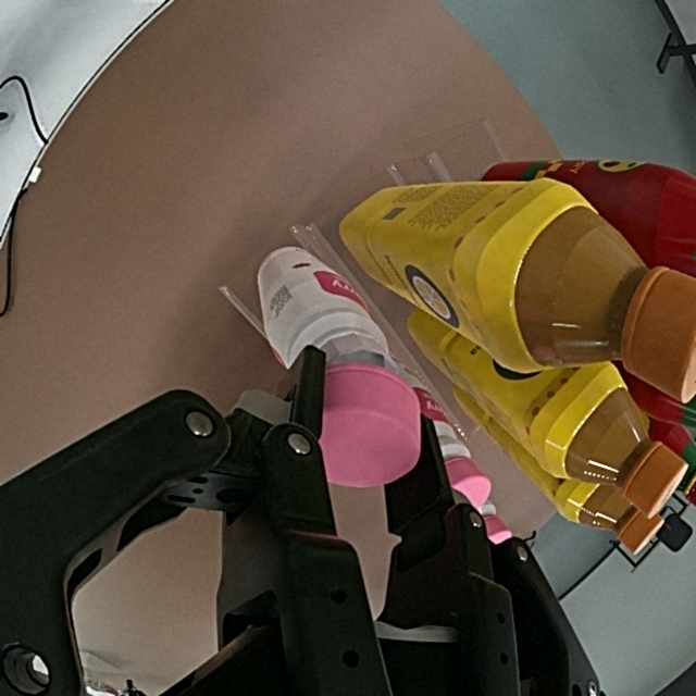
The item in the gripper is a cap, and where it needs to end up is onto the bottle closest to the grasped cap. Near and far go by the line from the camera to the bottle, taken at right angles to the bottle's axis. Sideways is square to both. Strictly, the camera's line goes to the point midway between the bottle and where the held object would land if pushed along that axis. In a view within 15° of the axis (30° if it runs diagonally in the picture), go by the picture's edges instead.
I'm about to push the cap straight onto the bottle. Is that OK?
No. Swing the cap's tail end 26° right and 3° closer to the camera, pivoting on its leading end. Move the cap 2.8 mm right and 1.6 mm farther from the camera. Then guide it straight on.
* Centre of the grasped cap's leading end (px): (358, 407)
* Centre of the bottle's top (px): (357, 389)
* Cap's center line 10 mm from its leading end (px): (355, 431)
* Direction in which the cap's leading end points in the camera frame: [0.11, -0.60, 0.79]
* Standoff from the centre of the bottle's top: 11.4 mm
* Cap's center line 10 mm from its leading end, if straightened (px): (368, 424)
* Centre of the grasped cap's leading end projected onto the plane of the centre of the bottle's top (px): (348, 390)
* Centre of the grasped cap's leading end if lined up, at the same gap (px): (367, 406)
